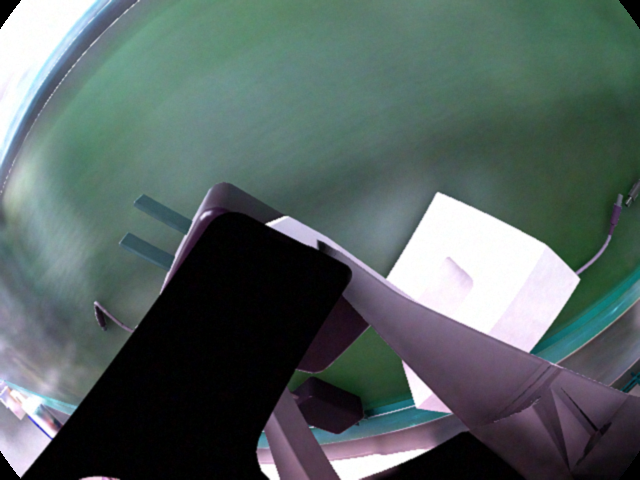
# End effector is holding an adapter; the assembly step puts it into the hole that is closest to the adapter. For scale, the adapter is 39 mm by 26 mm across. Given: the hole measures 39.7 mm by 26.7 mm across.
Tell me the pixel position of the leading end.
x=343, y=318
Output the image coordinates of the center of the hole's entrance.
x=434, y=306
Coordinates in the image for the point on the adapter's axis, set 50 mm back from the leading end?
x=212, y=262
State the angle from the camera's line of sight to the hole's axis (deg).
54 deg
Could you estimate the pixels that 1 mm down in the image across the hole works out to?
2.4
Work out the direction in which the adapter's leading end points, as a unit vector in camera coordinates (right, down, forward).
[0.76, 0.44, 0.47]
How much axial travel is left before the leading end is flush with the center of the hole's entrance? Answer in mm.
36.3 mm
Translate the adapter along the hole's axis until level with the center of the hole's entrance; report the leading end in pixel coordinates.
x=420, y=346
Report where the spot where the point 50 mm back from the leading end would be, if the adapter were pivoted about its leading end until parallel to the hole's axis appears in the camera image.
x=213, y=262
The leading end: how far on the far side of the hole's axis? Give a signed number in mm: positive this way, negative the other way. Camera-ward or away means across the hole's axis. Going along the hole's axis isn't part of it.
-2.2
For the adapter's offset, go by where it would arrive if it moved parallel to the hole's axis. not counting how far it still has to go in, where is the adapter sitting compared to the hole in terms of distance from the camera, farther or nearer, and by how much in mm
nearer, 2.2 mm
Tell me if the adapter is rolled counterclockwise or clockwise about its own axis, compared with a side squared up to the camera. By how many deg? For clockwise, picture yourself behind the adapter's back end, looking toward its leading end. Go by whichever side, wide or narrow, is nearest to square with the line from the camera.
clockwise, 31 deg
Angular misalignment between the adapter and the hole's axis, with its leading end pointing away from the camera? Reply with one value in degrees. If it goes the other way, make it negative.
21
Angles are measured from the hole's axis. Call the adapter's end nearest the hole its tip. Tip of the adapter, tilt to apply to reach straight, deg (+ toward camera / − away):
21°
